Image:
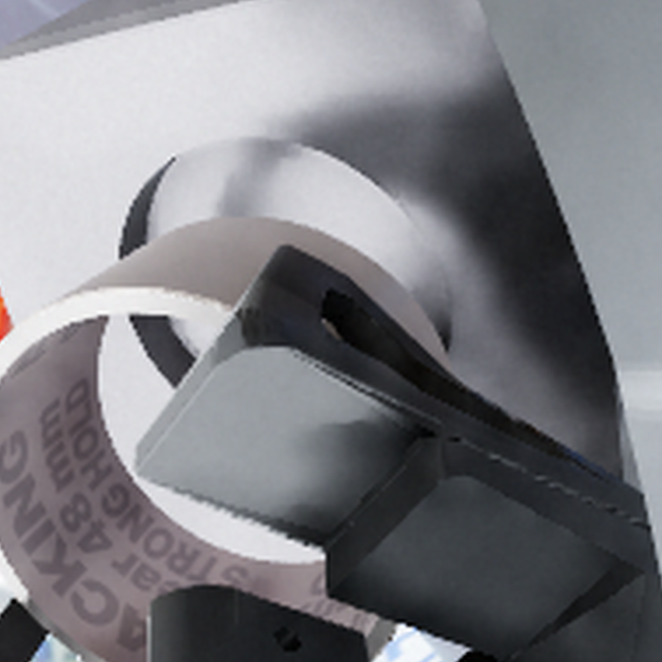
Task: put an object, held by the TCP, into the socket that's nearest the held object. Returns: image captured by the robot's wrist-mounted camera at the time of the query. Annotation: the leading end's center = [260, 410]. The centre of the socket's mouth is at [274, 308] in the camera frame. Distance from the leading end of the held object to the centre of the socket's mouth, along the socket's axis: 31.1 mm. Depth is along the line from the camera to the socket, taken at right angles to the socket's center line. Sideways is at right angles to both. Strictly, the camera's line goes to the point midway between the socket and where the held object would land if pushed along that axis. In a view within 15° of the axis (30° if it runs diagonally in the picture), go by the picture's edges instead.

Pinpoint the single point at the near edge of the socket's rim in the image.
[368, 179]
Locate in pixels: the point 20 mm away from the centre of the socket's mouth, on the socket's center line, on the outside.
[239, 351]
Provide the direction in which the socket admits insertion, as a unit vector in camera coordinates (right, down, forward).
[0.44, -0.38, 0.82]
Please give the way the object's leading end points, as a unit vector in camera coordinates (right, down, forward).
[0.36, -0.21, 0.91]
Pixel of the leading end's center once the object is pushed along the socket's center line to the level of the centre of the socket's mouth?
[313, 336]
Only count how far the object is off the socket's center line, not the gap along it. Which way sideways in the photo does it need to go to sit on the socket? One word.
left
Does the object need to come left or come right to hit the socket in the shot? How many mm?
Left, 11 mm
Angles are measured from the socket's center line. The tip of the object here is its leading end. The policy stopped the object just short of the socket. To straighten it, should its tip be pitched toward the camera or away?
Its tip should be pitched toward the camera.
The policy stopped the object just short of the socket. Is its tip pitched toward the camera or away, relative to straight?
Its tip is pitched away from the camera.
